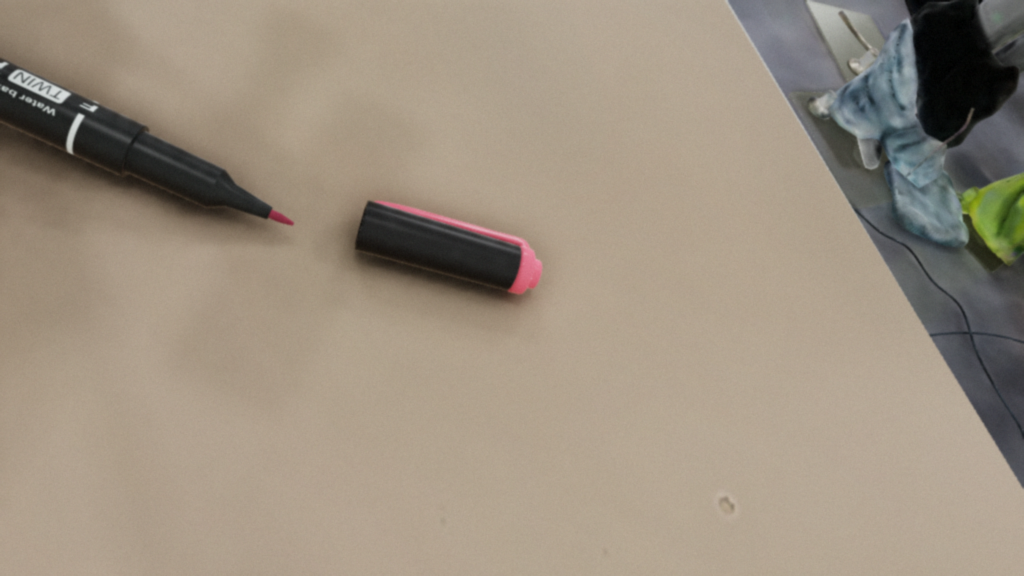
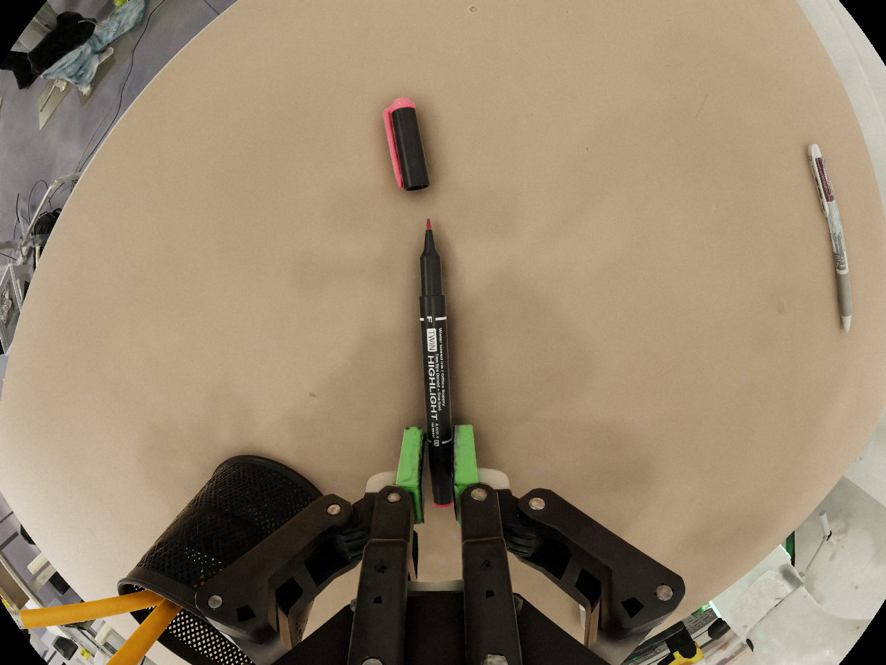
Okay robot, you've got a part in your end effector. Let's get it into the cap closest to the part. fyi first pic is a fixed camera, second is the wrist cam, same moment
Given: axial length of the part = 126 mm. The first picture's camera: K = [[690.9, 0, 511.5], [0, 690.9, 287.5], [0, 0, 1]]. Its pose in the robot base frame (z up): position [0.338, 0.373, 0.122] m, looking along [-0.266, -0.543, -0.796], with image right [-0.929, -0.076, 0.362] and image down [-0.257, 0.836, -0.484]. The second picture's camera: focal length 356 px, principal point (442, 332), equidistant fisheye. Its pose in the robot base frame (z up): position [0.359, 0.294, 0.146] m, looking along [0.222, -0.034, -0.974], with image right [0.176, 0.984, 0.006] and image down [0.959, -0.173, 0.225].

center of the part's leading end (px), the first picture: (293, 224)
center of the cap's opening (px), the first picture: (360, 224)
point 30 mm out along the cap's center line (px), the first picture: (206, 180)
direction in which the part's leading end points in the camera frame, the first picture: [0.87, 0.41, 0.28]
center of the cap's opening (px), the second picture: (417, 187)
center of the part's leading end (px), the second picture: (428, 218)
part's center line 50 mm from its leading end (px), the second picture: (434, 342)
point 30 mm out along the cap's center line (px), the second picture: (430, 261)
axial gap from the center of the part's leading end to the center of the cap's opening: 12.5 mm
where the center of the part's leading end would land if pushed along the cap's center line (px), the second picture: (422, 188)
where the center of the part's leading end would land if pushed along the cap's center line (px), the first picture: (355, 241)

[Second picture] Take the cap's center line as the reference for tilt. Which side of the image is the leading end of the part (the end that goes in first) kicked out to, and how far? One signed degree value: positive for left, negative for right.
-8°

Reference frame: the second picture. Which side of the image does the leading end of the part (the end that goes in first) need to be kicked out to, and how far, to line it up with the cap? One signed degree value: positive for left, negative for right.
8°

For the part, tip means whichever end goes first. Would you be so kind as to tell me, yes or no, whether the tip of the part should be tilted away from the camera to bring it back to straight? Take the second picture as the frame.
No

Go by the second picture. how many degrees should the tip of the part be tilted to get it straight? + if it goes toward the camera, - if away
+6°

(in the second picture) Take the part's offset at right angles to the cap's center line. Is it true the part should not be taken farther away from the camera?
Yes

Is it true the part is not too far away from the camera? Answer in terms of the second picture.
No
